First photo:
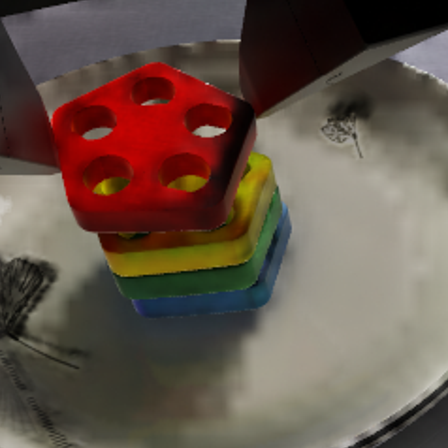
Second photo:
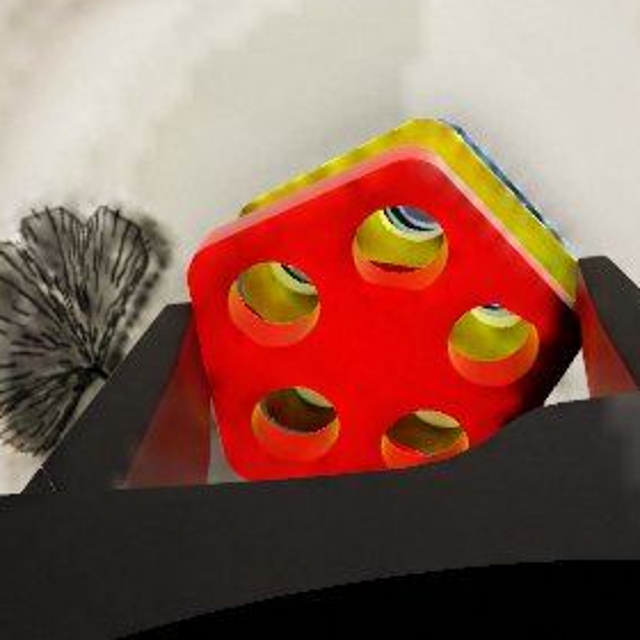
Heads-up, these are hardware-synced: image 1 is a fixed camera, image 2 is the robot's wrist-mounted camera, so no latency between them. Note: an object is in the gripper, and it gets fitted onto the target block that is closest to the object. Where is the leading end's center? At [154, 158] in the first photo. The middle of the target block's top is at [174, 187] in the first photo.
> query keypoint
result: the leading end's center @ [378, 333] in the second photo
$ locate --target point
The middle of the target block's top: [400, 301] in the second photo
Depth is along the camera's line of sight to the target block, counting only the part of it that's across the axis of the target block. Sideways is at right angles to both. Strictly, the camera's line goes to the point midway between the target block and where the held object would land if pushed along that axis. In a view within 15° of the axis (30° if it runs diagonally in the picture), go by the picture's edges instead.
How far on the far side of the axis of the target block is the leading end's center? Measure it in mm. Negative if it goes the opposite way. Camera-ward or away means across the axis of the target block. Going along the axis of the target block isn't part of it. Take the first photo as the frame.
-2
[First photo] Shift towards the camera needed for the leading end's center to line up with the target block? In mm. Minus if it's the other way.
-2
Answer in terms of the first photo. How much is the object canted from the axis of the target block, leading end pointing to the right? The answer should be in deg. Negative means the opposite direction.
-1
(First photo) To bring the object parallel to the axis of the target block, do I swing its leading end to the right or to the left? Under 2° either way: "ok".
ok
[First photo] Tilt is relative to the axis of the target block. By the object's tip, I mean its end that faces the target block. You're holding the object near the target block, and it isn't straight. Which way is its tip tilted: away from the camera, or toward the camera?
away
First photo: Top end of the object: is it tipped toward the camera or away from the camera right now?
toward
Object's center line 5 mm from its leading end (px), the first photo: [150, 144]
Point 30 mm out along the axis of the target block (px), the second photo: [396, 347]
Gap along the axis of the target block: 12 mm
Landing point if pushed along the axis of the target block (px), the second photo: [381, 316]
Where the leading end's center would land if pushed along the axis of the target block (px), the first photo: [165, 195]
